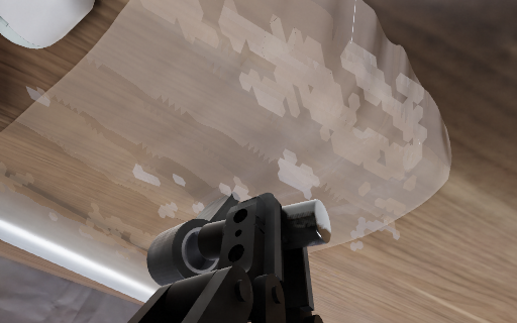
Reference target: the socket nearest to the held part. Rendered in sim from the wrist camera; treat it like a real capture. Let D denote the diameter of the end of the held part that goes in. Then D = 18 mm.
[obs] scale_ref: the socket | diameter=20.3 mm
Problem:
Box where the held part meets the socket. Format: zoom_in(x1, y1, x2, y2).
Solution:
zoom_in(150, 130, 330, 310)
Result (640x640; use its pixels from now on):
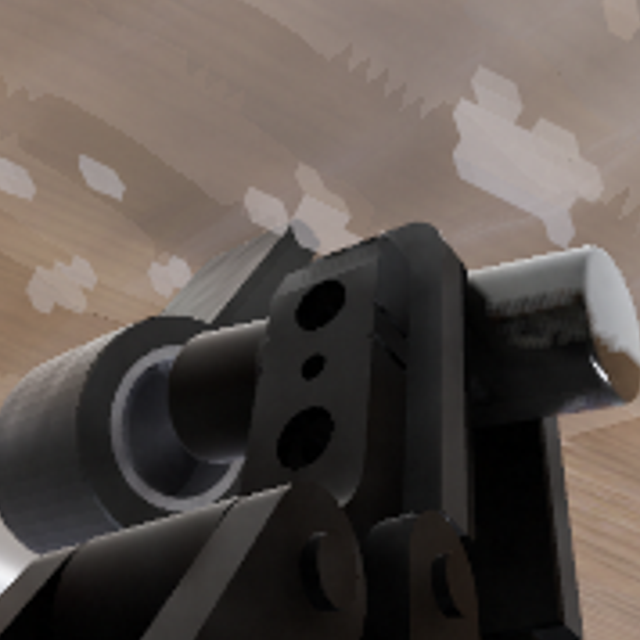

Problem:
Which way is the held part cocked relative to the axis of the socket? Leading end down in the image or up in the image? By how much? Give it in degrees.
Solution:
5° up

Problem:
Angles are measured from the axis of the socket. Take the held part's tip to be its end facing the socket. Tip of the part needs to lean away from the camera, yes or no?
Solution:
Yes

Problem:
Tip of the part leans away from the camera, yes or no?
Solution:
No

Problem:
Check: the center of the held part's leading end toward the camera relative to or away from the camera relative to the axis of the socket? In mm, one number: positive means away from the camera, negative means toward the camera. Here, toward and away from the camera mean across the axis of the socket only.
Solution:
0
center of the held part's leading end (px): (207, 397)
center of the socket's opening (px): (183, 425)
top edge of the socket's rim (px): (167, 358)
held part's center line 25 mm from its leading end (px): (351, 371)
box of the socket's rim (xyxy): [121, 356, 239, 498]
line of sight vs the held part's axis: 49°
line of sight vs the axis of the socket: 33°
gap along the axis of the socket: 8 mm
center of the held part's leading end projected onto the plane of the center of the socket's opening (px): (176, 407)
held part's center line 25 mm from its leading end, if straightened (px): (318, 362)
